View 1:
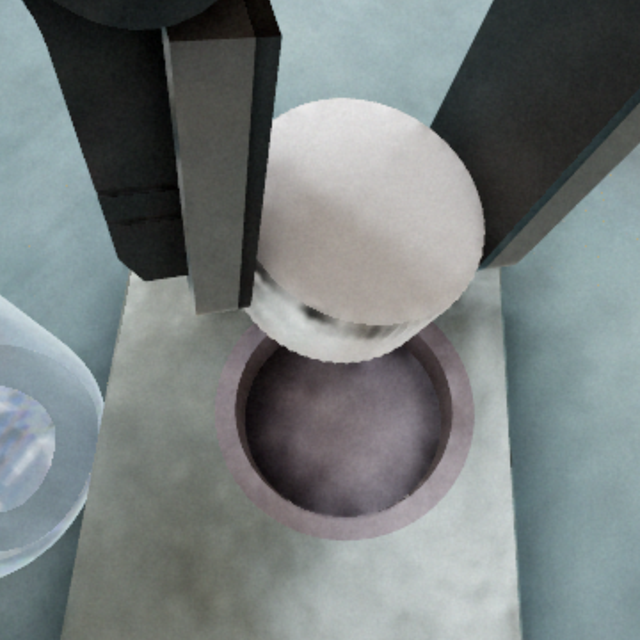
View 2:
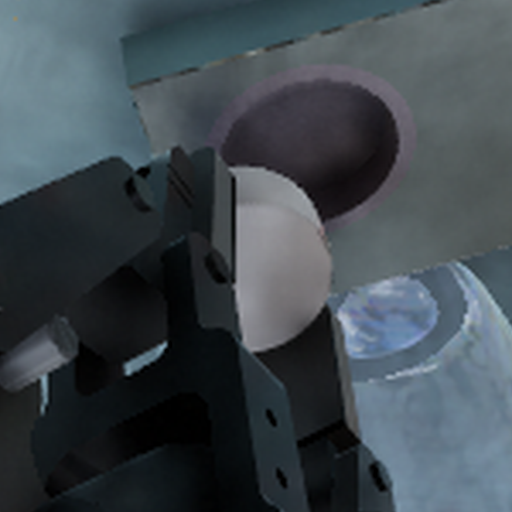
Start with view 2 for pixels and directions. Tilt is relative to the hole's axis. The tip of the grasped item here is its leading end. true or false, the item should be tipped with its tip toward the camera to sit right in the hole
true

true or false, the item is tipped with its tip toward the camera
false

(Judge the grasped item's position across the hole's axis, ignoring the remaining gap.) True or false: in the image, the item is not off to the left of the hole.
False

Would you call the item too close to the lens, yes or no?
No
